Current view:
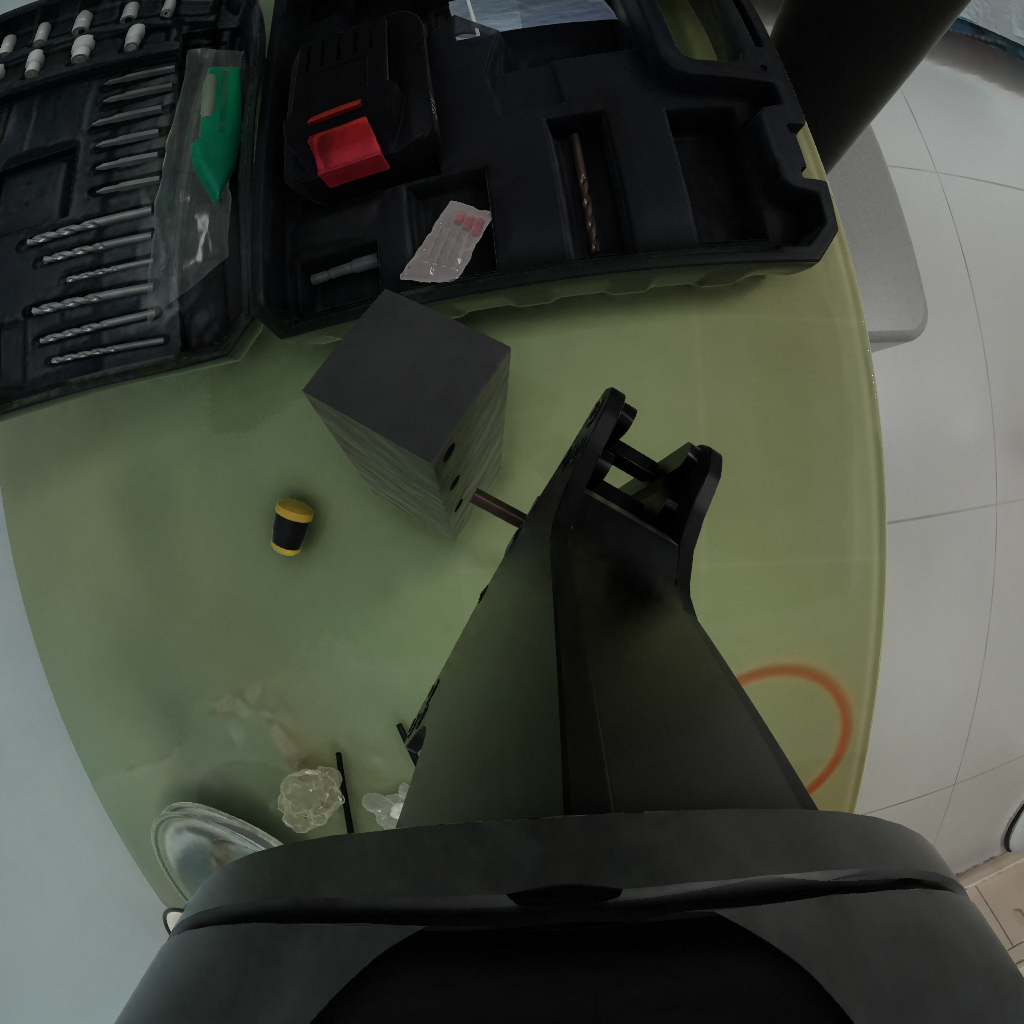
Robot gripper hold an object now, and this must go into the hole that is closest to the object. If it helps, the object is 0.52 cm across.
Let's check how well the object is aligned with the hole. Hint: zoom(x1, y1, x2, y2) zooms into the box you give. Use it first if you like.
zoom(430, 430, 540, 540)
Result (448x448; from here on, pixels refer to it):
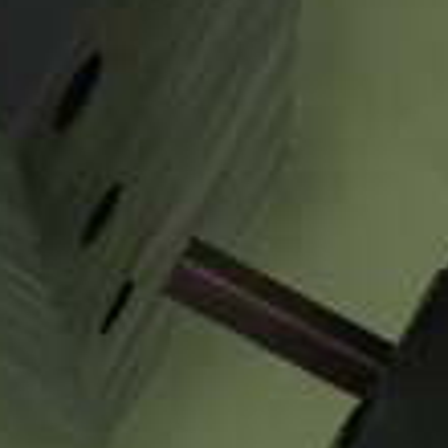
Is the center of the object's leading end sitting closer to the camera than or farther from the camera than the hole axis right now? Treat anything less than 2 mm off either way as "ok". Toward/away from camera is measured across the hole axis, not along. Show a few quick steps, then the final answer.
Leading end at (175, 263), hole at (100, 216)
Gap along the axis ≈ 7.0 mm
Pushed straight in, it lands at (98, 219)
Its miss has a component of 0.3 px closer to the camera
Scale that way ≈ 2.66 px/mm
Offset = 0.3 / 2.66 = 0.1 mm
Answer: ok
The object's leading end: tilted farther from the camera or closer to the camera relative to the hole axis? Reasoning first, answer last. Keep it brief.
If it were straight, the object would be seen about 80° from end-on
It's seen about 95° from end-on
Its back end leans 95 - 80 = 15° farther from the camera, so its leading end points closer to the camera
Answer: closer
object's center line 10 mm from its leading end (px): (287, 324)
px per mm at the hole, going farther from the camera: 2.7
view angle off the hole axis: 78°
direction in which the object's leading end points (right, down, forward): [-0.87, -0.47, -0.17]
